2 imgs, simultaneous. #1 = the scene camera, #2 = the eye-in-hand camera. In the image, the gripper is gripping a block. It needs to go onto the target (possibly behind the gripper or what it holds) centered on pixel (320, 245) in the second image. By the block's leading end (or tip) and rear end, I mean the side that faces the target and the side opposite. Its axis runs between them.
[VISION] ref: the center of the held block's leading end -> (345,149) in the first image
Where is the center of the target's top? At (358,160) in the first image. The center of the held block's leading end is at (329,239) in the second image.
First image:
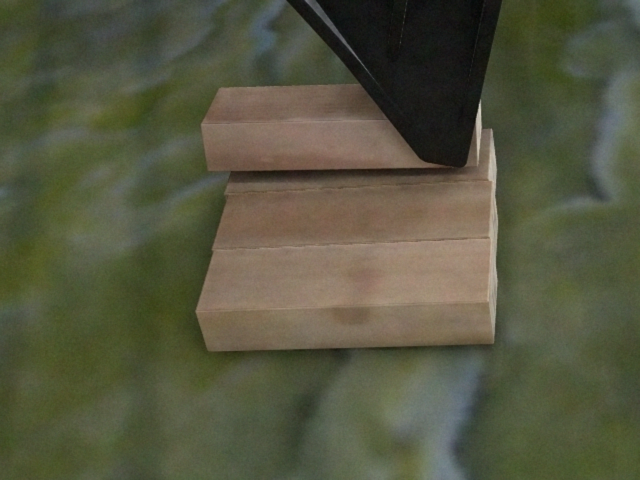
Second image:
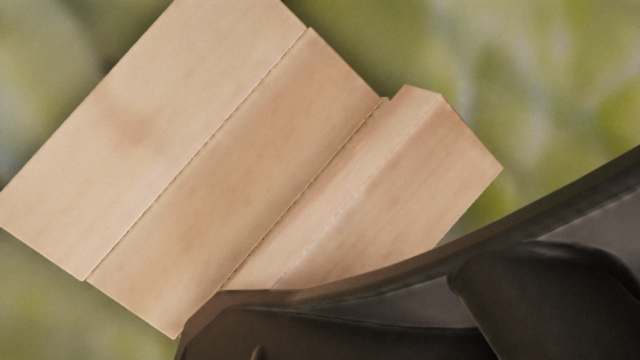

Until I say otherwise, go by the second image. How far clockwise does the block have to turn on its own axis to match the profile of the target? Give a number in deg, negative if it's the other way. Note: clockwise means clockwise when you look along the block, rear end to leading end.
1
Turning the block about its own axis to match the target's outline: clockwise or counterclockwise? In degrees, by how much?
1 degree clockwise
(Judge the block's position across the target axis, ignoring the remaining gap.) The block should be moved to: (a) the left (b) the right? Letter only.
a
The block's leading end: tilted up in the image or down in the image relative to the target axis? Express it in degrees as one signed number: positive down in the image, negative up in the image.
-9
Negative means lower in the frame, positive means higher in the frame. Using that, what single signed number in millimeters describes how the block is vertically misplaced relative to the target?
+3 mm
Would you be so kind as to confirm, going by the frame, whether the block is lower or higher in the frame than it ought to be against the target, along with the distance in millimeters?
Higher, 3 mm
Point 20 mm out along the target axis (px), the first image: (347,102)
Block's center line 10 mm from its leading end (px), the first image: (342,117)
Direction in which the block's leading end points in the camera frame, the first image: [0.09, 0.86, 0.50]
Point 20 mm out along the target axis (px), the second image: (345,274)
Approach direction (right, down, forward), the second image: [-0.25, -0.16, 0.95]
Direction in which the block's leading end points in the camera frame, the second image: [-0.33, -0.30, 0.89]
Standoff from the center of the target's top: 5 mm
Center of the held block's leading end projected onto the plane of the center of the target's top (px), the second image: (323,233)
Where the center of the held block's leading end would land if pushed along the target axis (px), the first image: (348,164)
